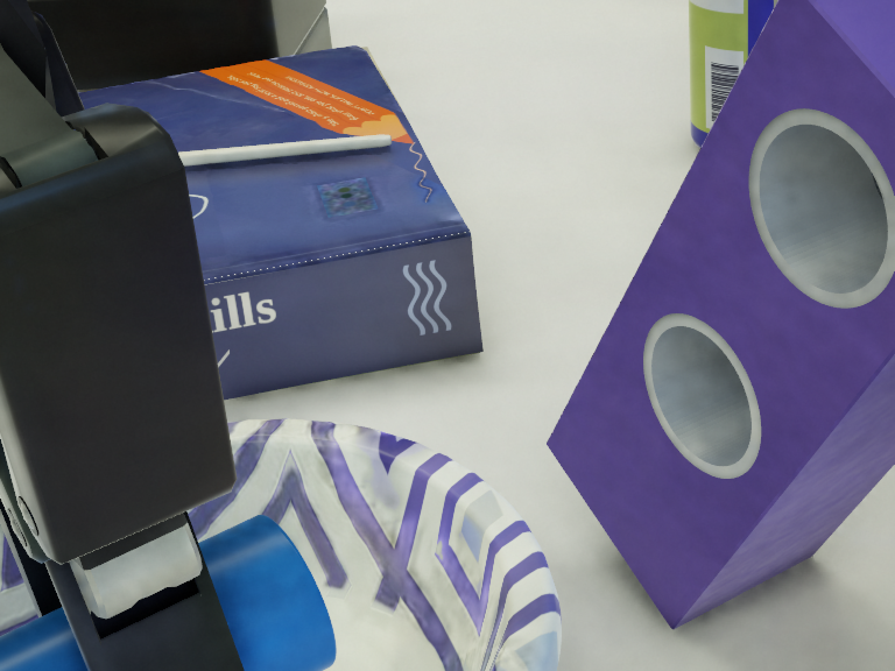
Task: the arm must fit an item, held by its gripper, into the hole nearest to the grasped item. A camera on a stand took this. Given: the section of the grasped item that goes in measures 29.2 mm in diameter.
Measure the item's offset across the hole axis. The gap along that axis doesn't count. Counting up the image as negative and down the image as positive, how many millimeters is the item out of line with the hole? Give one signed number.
+2.0 mm
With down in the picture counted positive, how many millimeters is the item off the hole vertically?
2.0 mm
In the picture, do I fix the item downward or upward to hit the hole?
Fix it upward in the picture.
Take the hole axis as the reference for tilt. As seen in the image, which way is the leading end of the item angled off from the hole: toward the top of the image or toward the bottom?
top
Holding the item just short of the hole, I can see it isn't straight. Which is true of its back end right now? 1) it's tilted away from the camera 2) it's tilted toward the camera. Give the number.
1
